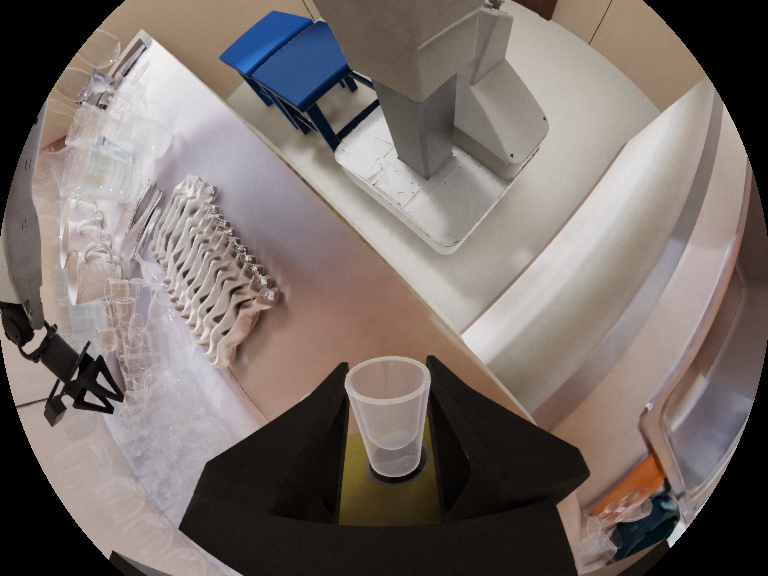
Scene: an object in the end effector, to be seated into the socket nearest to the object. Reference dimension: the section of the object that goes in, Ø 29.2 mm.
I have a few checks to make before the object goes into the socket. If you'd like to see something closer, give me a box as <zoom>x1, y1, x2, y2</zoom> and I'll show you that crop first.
<zoom>310, 340, 500, 530</zoom>
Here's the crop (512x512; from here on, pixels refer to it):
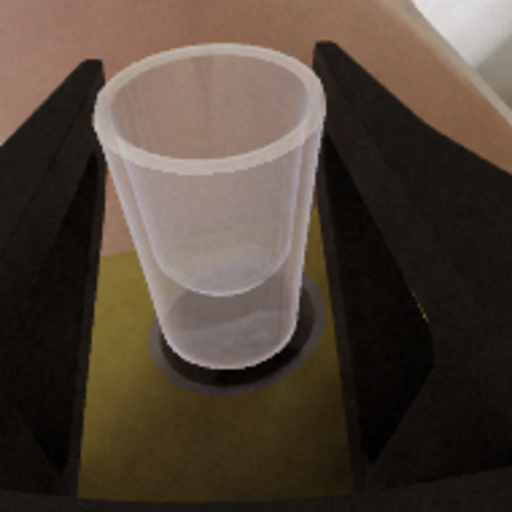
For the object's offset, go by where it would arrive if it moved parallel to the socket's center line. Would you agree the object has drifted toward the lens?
Yes
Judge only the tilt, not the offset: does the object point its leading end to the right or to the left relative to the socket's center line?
Left
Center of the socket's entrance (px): (236, 323)
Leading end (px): (229, 321)
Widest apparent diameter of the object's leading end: 135 px
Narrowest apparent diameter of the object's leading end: 96 px
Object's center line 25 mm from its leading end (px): (220, 226)
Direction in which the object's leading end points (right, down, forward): [0.08, 0.97, 0.23]
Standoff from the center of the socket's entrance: 5.7 mm
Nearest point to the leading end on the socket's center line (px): (228, 306)
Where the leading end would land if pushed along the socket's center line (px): (236, 337)
